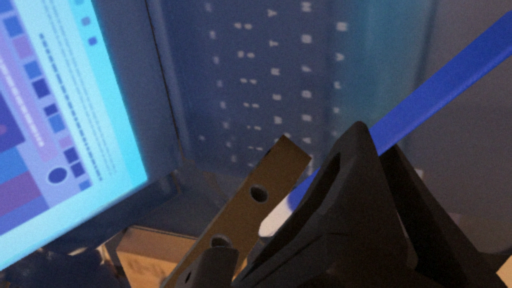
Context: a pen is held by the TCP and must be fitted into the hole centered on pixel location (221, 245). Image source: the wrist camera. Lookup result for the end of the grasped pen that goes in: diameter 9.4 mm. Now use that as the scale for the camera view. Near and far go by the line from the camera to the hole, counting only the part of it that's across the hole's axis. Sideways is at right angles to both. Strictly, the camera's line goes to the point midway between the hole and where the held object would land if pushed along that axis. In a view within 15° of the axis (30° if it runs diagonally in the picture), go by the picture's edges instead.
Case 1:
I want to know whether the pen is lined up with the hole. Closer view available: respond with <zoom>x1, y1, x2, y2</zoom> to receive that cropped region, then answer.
<zoom>170, 148, 310, 288</zoom>
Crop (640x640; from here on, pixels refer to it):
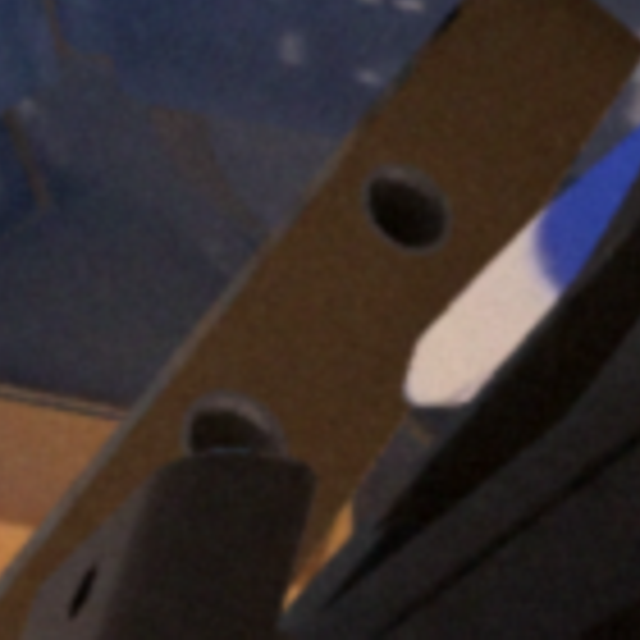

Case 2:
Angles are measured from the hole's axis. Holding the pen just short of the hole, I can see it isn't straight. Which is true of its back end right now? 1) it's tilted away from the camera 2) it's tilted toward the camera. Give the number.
2

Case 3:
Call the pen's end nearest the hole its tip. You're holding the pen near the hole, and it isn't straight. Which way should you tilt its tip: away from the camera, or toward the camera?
toward

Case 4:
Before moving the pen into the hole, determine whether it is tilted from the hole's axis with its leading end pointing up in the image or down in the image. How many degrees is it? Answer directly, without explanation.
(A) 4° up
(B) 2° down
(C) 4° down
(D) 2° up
D

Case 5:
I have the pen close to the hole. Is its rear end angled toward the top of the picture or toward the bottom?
Bottom

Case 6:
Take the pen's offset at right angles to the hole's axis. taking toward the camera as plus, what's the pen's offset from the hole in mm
-12 mm

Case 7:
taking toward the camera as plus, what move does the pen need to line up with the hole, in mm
+12 mm
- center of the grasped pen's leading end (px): [415, 393]
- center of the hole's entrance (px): [234, 444]
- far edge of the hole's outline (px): [265, 416]
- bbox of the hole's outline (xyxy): [190, 399, 278, 490]
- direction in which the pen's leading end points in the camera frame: [-0.45, 0.51, 0.73]
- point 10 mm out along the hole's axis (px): [273, 406]
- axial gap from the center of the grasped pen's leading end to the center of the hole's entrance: 14 mm
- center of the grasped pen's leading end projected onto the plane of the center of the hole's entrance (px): [356, 446]
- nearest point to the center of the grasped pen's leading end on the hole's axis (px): [290, 389]
